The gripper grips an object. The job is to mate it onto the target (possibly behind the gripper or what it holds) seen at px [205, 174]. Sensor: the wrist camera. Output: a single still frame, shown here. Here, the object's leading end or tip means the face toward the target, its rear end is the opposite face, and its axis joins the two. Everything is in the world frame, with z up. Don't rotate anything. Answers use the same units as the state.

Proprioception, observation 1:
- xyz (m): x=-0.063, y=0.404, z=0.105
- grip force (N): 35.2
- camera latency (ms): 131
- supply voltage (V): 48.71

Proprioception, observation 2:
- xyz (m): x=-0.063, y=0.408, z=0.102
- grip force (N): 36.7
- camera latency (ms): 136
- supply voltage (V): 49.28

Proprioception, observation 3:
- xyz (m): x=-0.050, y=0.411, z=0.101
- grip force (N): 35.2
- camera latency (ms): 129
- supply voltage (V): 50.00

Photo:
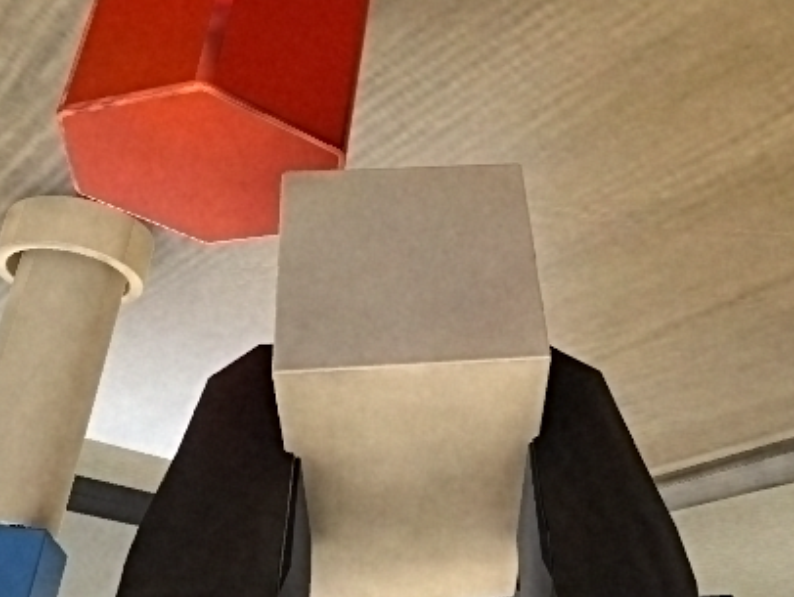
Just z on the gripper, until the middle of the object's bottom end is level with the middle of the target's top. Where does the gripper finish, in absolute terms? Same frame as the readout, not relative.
x=-0.050, y=0.411, z=0.086
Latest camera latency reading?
129 ms
